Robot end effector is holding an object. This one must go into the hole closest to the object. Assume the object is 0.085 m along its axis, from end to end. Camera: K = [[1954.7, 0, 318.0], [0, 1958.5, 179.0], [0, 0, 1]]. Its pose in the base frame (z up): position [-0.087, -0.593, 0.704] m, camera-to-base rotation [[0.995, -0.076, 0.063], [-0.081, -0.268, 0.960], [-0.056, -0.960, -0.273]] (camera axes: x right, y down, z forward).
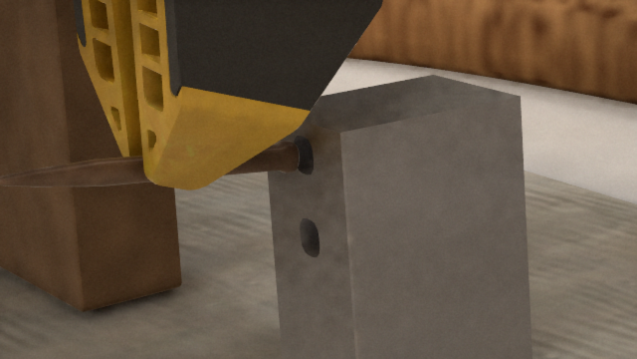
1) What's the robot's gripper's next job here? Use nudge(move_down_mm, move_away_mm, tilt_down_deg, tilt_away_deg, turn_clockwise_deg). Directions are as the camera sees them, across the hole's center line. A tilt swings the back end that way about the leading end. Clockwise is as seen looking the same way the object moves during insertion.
nudge(0.3, -1.8, 6, 1, 0)
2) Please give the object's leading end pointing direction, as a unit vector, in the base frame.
[0.90, 0.42, -0.10]
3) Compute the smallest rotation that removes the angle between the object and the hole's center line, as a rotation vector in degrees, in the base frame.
[3, -5, 1]
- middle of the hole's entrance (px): [303, 155]
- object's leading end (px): [293, 156]
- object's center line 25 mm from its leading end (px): [207, 163]
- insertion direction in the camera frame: [0.86, -0.18, 0.47]
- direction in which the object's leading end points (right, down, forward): [0.87, -0.08, 0.48]
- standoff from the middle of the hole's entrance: 2 mm
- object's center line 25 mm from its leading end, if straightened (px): [207, 173]
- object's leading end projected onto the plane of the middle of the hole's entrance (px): [300, 154]
